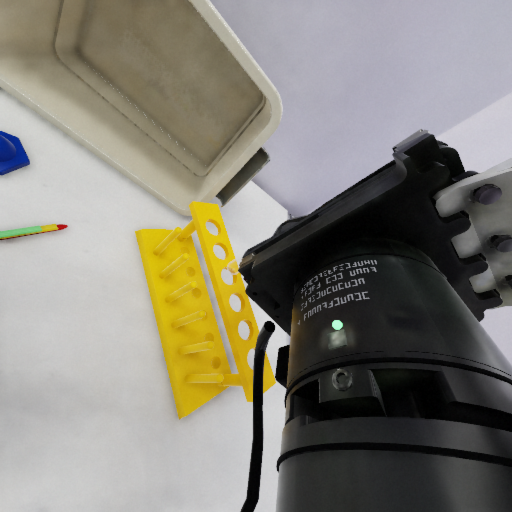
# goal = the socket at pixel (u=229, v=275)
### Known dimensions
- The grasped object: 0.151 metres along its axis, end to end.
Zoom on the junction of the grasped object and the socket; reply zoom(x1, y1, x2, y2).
zoom(180, 230, 280, 330)
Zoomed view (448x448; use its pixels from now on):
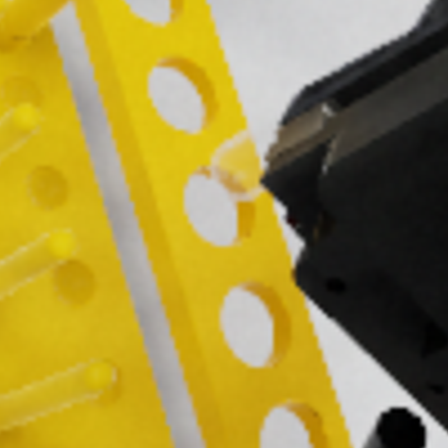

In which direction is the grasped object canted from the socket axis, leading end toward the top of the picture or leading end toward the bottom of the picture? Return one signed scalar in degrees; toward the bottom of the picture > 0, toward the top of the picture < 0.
+2

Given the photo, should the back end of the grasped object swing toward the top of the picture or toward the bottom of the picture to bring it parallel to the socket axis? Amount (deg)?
2° down

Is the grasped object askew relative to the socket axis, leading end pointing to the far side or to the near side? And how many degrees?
Can't tell exactly from this view: probably between 14° to the near side and 14° to the far side. I'd look again from closer, or from another side.

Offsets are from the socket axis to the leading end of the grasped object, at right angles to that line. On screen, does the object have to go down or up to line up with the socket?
Down

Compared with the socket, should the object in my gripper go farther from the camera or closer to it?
It should go farther from the camera.
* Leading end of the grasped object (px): [220, 181]
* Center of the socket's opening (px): [220, 205]
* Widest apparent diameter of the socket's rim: 84 px
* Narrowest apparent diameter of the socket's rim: 64 px
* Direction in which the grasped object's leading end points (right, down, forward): [-0.74, 0.44, 0.51]
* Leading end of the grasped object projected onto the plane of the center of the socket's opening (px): [181, 203]
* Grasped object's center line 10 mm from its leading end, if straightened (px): [245, 167]
